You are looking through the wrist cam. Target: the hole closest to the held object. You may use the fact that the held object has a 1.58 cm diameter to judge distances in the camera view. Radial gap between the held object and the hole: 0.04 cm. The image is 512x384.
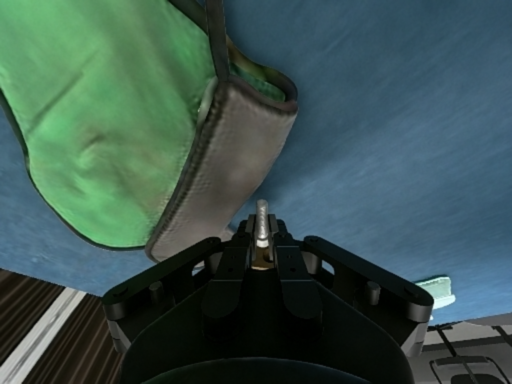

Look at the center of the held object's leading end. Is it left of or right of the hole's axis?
left
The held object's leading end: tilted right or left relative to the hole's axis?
left
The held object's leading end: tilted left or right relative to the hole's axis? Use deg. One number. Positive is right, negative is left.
-7
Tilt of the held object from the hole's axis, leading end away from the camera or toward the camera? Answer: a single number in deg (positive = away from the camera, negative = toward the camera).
-1
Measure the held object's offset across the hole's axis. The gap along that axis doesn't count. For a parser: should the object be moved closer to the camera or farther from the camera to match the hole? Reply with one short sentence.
It should be moved closer to the camera.
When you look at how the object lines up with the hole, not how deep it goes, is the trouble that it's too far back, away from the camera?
Yes
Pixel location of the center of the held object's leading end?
[262, 241]
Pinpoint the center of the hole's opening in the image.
[270, 255]
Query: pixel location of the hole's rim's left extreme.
[262, 257]
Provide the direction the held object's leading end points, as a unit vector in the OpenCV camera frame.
[0.04, 0.80, 0.60]
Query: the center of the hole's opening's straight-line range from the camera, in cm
19.7 cm
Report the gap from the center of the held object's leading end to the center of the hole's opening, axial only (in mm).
22 mm
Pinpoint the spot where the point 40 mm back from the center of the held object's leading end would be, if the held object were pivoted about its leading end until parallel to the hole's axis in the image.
[256, 212]
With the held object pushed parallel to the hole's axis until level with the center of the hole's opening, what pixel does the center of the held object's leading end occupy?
[265, 253]
